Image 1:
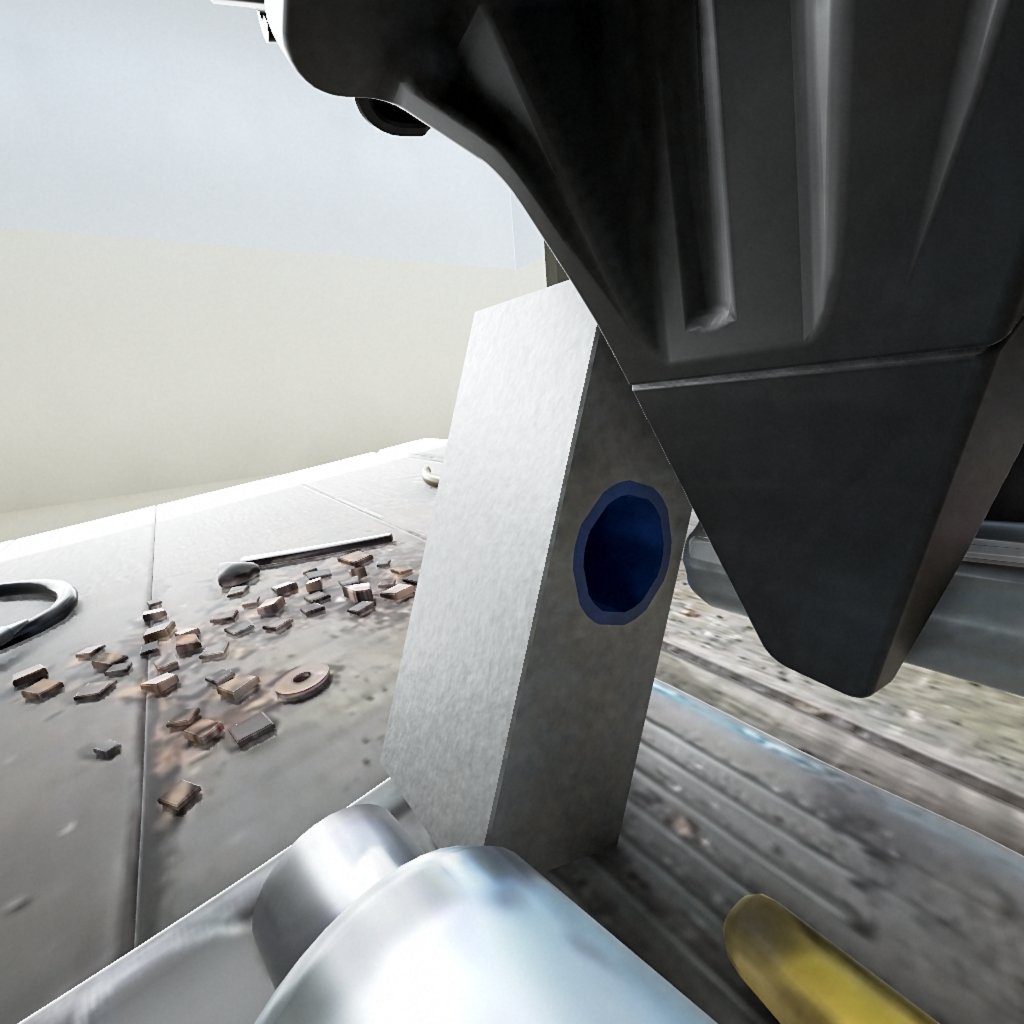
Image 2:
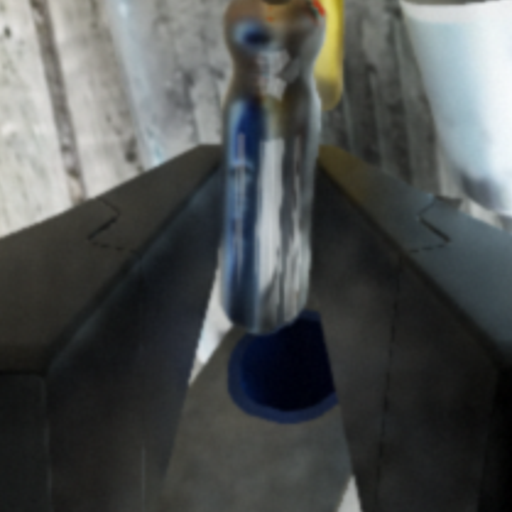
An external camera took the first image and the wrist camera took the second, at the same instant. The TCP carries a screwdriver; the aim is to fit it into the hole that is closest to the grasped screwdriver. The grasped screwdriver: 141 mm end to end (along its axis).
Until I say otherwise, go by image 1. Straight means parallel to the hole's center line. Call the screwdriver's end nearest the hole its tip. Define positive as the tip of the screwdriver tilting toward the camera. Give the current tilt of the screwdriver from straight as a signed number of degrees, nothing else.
-12

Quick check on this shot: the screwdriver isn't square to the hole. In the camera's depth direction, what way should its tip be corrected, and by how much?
Toward the camera, 12°

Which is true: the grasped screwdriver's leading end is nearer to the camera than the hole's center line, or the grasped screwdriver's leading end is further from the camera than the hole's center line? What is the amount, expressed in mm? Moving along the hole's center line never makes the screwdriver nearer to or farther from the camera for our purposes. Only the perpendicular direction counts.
3.0 mm further

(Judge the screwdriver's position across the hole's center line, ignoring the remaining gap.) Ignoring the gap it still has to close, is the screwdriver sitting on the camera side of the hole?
No

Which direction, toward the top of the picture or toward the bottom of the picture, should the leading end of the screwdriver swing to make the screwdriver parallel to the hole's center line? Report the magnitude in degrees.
1° up

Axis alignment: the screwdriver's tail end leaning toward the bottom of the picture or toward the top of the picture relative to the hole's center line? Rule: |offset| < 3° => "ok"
ok

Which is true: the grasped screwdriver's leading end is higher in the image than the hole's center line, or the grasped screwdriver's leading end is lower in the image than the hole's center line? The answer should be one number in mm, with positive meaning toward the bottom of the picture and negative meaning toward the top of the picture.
-3.5

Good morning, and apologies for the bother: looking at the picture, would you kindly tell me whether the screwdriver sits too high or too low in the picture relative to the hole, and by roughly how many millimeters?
Too high, by 3.5 mm
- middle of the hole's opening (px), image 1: (626, 554)
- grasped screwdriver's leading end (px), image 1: (708, 552)
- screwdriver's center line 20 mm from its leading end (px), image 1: (842, 580)
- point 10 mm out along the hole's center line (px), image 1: (677, 568)
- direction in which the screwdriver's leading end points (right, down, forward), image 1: [-0.41, -0.08, 0.91]
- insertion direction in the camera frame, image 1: [-0.58, -0.14, 0.80]
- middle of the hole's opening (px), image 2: (295, 361)
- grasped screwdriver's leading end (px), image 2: (261, 310)
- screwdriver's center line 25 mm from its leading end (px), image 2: (267, 185)
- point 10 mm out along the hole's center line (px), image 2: (288, 312)
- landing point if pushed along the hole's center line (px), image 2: (270, 372)
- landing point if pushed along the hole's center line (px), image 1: (642, 537)

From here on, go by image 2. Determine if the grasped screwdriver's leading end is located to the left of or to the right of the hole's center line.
left
